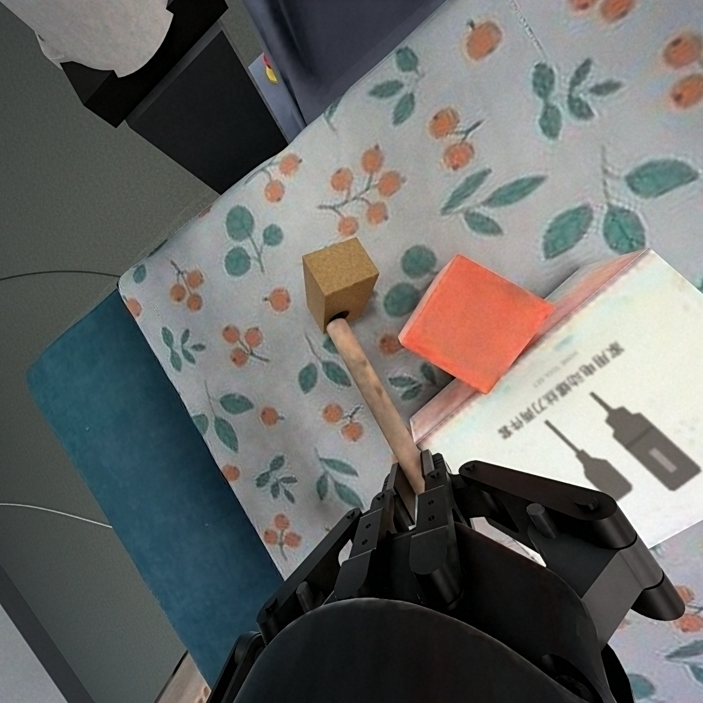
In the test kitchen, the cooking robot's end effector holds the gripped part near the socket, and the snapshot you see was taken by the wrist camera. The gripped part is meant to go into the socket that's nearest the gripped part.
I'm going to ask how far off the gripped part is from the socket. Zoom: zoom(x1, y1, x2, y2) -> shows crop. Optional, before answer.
zoom(280, 290, 390, 400)
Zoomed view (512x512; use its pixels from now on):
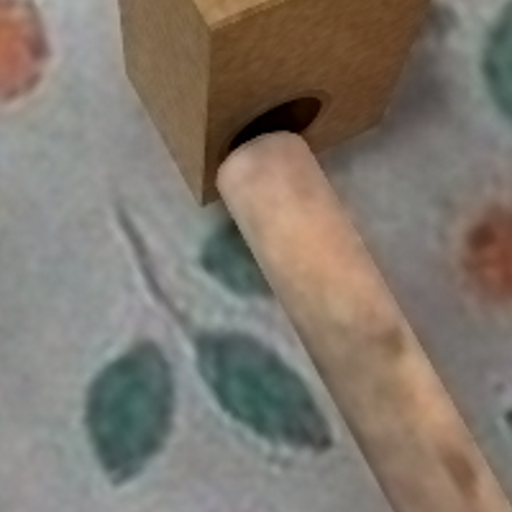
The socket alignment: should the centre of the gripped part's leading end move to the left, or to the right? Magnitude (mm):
5.2 mm right
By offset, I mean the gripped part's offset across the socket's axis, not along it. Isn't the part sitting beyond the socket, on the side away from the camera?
No
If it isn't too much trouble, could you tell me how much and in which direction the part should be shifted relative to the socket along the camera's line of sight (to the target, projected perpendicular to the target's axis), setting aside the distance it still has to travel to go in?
8.3 mm away from the camera
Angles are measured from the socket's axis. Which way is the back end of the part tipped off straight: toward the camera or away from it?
The back end is tipped away from the camera.
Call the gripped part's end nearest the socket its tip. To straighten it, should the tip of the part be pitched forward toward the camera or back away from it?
The tip should be pitched back away from the camera.
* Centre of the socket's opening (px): [275, 128]
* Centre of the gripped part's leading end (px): [250, 145]
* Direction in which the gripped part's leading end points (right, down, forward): [-0.48, -0.87, 0.15]
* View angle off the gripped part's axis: 73°
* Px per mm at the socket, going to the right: 5.7
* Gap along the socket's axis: 3.4 mm
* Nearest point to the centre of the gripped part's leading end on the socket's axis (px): [284, 144]
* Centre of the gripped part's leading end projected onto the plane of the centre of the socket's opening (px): [240, 128]
